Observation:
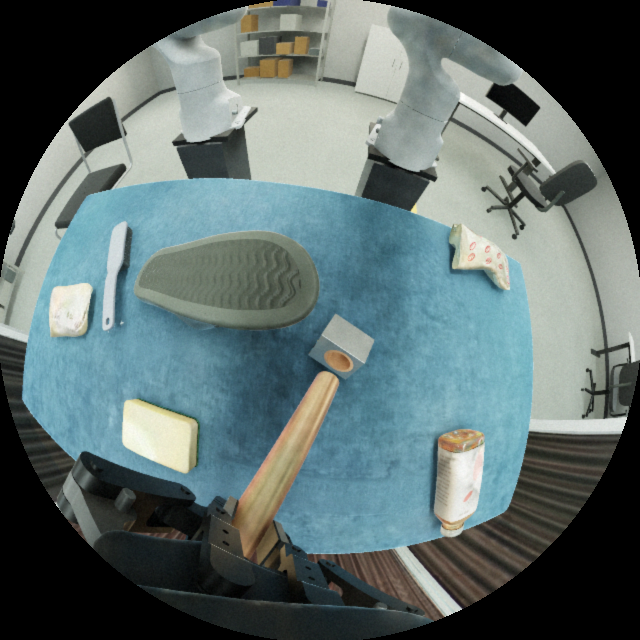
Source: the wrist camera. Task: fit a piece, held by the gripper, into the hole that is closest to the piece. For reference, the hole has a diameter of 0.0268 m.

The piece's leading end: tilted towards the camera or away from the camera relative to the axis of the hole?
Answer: Away
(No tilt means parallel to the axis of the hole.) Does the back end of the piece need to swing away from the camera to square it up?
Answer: Yes
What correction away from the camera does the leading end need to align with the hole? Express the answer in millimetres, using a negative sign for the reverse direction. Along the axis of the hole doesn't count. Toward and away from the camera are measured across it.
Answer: 4.6
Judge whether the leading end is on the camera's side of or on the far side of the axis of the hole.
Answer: Camera's side
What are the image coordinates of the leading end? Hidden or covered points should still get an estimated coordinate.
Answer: [327, 380]
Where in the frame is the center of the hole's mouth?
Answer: [338, 361]
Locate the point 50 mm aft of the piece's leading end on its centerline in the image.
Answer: [307, 419]
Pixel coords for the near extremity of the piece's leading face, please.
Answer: [331, 372]
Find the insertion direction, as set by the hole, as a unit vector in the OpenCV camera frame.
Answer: [0.44, -0.60, 0.67]
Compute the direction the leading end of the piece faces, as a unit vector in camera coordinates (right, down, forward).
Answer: [0.36, -0.46, 0.81]
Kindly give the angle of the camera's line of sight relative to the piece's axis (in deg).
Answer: 48°
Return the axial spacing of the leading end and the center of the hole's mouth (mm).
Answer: 29.1 mm
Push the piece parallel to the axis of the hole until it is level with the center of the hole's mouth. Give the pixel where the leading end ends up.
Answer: [339, 359]
